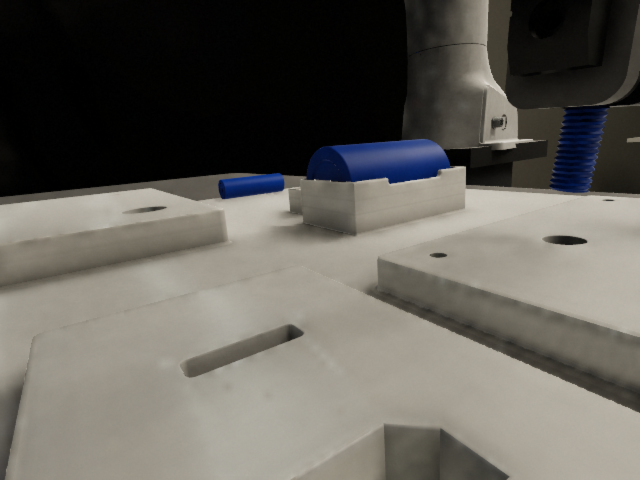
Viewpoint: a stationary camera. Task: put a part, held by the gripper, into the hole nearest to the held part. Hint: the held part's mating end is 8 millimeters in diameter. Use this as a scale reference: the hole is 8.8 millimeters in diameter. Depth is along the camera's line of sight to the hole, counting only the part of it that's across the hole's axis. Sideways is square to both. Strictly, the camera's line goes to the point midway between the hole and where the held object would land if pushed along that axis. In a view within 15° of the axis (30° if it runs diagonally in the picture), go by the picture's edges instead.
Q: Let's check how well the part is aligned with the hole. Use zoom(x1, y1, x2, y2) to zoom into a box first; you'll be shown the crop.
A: zoom(410, 80, 640, 310)
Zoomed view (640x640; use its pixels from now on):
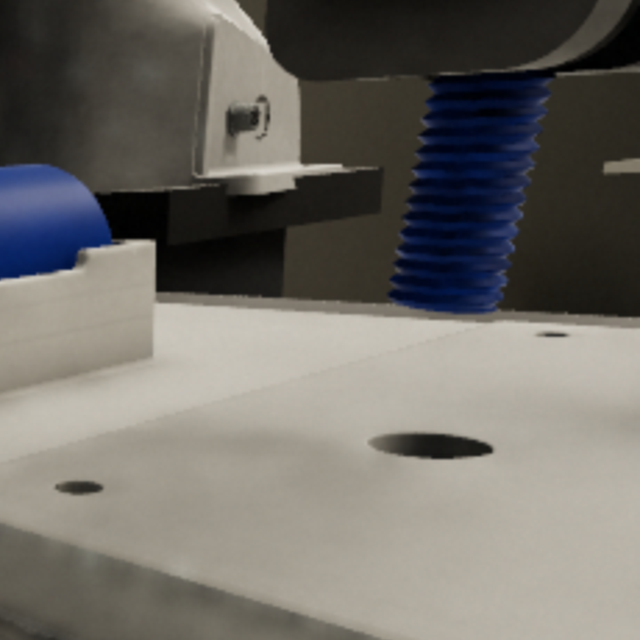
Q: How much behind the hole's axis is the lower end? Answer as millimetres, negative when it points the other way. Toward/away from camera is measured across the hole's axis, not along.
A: 0.1
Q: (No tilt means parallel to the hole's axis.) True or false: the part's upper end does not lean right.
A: false
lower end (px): (441, 304)
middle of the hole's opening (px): (428, 444)
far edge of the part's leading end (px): (442, 295)
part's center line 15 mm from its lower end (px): (483, 114)
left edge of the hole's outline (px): (367, 440)
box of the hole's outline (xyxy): [368, 431, 491, 458]
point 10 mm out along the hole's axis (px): (439, 328)
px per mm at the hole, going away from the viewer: 2.8
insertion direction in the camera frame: [0.07, 0.97, 0.24]
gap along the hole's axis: 12.0 mm
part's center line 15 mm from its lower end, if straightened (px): (459, 114)
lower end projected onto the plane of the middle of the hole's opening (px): (428, 444)
